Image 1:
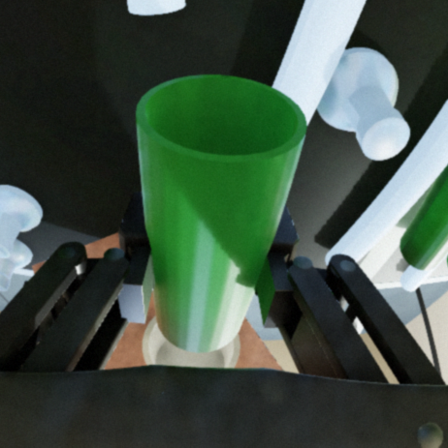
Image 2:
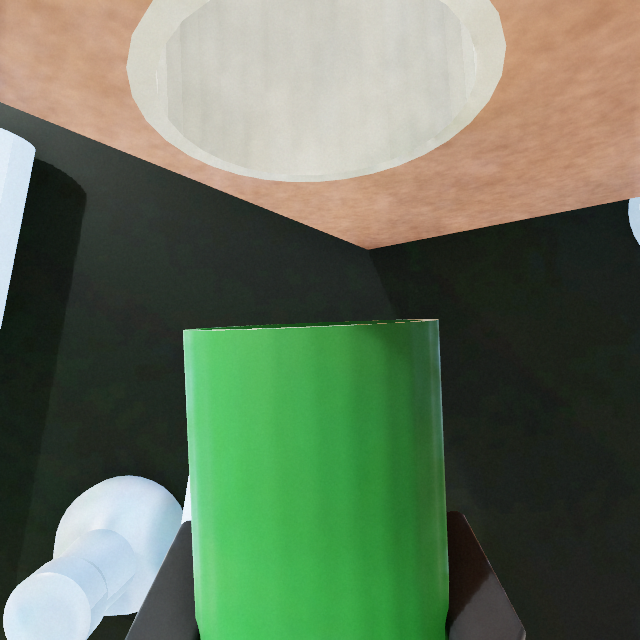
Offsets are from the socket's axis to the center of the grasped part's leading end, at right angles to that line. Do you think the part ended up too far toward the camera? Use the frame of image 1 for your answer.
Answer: No
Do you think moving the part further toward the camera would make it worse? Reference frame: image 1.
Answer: No
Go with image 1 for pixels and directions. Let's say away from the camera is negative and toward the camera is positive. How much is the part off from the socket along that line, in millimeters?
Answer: -5.0 mm
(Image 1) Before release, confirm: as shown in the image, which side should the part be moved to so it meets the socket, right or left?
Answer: Left
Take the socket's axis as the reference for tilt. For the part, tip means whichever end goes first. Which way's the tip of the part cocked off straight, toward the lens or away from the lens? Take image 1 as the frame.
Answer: Toward
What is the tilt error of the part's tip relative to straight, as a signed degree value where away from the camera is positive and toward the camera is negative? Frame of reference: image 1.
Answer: -4°
